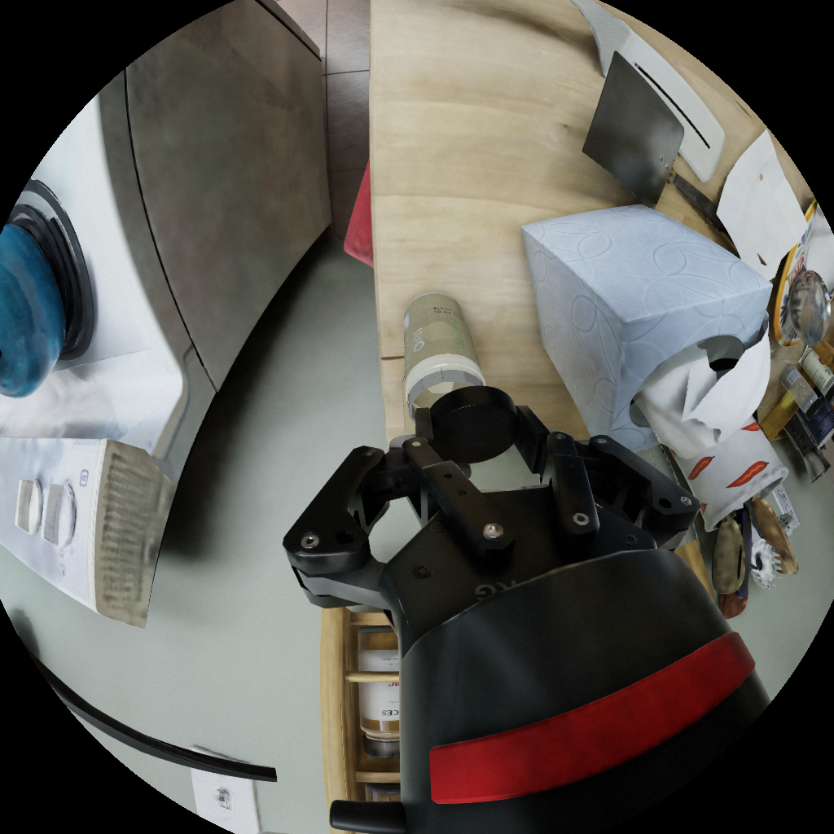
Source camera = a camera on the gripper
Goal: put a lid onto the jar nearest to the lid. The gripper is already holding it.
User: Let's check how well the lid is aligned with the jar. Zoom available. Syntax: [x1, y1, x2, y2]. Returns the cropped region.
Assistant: [400, 310, 590, 500]
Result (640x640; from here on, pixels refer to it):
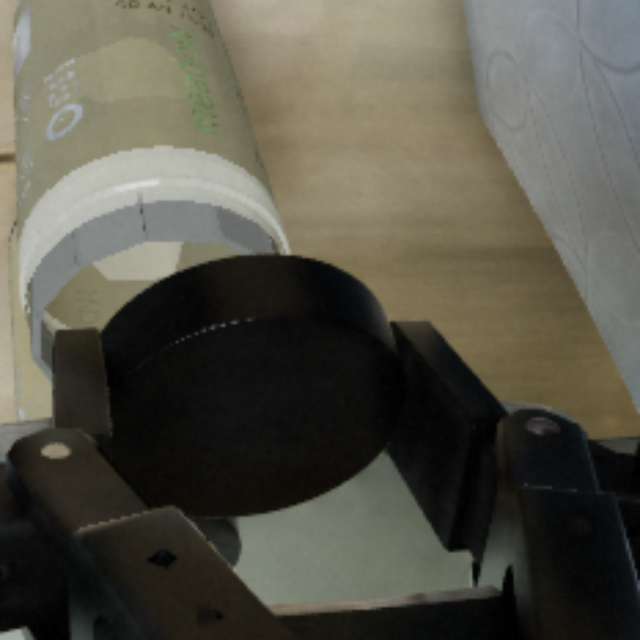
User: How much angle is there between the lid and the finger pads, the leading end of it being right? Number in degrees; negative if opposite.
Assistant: -1.4
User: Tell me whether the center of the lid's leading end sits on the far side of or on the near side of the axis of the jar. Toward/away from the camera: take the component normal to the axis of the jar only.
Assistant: Far side
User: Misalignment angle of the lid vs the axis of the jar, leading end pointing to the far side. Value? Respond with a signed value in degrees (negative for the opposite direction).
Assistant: 1.1
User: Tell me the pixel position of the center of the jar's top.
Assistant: (164, 334)
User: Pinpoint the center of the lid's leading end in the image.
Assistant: (240, 367)
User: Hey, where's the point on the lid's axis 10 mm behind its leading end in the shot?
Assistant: (251, 414)
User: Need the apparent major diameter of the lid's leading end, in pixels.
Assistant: 309
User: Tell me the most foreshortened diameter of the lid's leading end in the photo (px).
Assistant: 201
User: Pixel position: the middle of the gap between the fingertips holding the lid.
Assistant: (239, 372)
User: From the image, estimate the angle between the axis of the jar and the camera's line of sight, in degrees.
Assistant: 47.7
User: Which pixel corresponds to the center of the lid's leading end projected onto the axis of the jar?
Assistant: (169, 361)
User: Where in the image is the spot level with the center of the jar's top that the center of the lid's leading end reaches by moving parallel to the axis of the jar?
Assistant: (234, 341)
